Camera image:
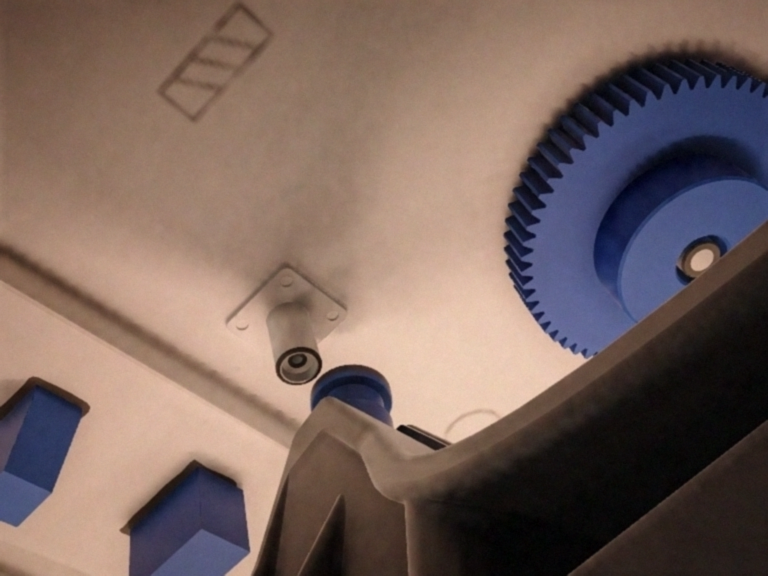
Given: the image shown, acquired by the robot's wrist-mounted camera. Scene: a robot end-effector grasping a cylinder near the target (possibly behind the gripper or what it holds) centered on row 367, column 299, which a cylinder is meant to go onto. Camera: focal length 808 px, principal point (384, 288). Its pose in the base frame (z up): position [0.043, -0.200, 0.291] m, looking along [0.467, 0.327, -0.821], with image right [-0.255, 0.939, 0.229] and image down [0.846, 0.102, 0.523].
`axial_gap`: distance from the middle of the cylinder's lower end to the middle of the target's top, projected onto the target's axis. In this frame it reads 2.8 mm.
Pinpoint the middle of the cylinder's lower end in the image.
(350, 394)
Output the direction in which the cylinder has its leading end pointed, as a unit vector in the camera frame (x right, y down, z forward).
[-0.11, -0.53, 0.84]
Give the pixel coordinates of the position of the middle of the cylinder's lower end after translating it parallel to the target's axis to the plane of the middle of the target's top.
(347, 385)
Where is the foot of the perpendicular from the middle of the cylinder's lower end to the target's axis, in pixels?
(301, 377)
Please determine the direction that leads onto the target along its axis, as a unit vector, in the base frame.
[0.00, 0.00, -1.00]
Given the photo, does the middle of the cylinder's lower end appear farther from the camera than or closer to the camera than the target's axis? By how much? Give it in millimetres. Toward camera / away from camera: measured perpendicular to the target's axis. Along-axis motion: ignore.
farther, 7.0 mm
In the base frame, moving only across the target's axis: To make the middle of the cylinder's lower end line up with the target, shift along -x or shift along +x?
-x
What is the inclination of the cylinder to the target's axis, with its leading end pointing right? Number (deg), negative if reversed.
7.0
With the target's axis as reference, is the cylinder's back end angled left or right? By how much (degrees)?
left, 7.0°
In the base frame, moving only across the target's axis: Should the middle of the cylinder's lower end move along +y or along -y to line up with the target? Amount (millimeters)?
-y, 9.8 mm
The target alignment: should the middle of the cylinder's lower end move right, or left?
left
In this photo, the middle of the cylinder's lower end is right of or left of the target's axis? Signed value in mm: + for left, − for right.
-7.5
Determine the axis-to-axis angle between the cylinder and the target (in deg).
7.2°
